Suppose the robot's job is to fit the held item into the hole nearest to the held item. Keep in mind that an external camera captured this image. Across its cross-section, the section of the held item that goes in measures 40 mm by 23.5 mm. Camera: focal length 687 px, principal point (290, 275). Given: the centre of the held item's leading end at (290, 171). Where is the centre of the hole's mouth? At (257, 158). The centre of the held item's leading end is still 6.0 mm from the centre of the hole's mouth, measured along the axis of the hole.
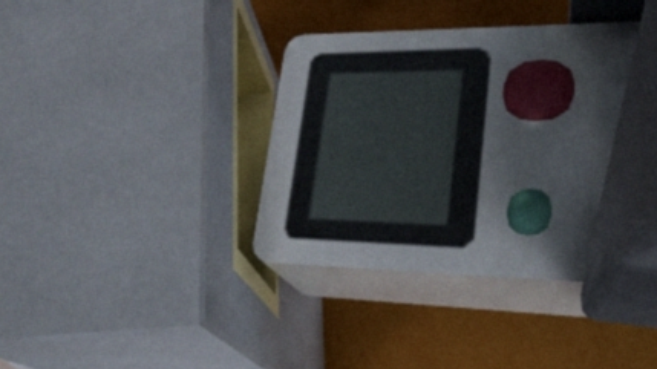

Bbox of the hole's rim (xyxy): [237, 6, 275, 295]
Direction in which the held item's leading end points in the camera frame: [-0.94, -0.07, 0.32]
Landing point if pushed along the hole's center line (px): (258, 175)
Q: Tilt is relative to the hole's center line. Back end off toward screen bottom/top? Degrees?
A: Toward screen bottom, 7°
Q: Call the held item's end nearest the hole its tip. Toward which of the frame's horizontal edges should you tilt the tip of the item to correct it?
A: Toward the bottom edge
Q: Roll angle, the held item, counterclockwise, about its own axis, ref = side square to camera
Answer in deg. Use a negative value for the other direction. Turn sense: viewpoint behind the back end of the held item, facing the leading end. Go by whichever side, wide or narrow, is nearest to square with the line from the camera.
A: -22
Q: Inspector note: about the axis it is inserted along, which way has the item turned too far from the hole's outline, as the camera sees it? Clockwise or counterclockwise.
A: counterclockwise
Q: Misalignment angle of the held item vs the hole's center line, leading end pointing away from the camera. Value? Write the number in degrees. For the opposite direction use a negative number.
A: +10
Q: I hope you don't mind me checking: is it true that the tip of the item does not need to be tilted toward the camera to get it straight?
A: No
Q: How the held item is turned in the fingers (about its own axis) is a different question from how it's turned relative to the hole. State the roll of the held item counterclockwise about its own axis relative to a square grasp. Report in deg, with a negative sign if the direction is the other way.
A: +8
